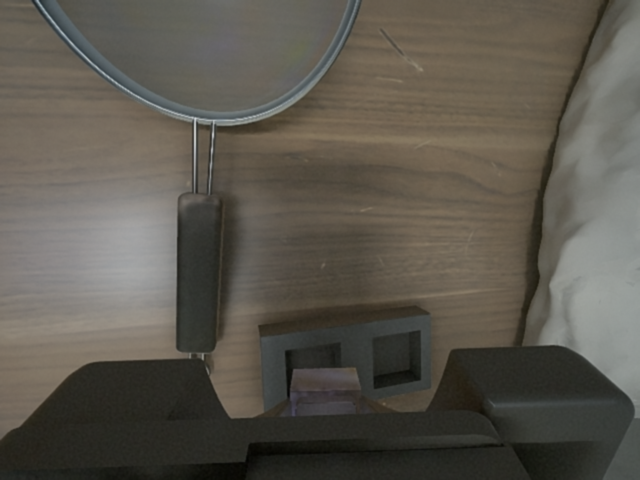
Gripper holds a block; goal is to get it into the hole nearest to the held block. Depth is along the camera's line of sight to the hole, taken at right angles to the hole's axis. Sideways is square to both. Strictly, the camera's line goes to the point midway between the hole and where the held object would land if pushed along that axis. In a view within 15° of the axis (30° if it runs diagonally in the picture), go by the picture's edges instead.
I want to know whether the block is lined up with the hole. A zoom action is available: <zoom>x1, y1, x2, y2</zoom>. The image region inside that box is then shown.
<zoom>210, 290, 380, 460</zoom>
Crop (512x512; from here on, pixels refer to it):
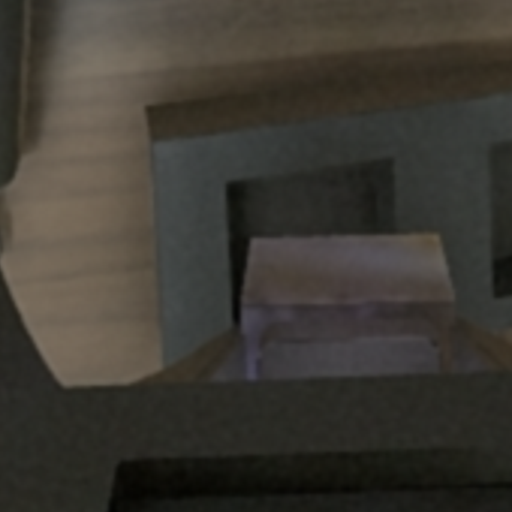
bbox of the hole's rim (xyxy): [225, 157, 399, 349]
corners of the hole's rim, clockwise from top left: x=225, y=182, x=393, y=157, x=399, y=317, x=233, y=349
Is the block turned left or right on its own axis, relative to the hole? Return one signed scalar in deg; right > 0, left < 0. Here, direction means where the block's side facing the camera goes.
1
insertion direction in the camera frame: [-0.25, -0.07, 0.97]
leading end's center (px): x=346, y=324
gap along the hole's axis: 23.9 mm
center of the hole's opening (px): x=314, y=252
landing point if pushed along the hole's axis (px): x=314, y=253
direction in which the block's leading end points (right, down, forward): [-0.01, -0.10, 1.00]
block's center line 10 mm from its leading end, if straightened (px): x=363, y=360
